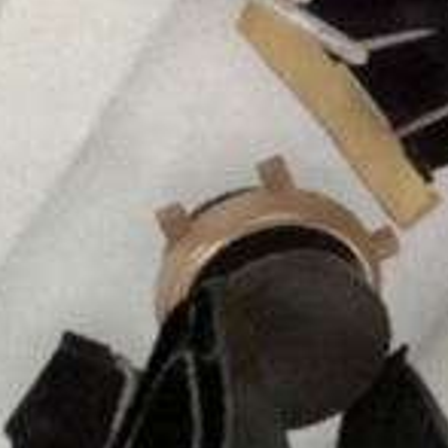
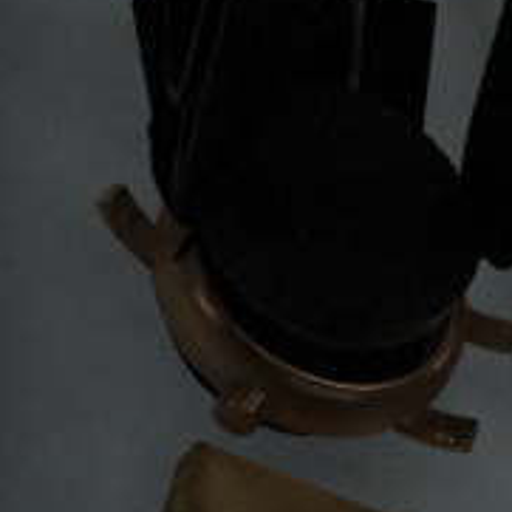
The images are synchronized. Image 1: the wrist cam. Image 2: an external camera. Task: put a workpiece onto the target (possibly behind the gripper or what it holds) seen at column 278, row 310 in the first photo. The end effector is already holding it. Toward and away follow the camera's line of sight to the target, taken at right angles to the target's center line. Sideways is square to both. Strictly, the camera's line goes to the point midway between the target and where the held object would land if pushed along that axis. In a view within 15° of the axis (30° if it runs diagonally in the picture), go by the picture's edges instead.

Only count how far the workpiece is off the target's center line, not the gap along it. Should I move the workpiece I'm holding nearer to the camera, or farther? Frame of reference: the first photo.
I should move it nearer.
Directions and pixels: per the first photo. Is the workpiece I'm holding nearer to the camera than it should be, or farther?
It's farther than it should be.
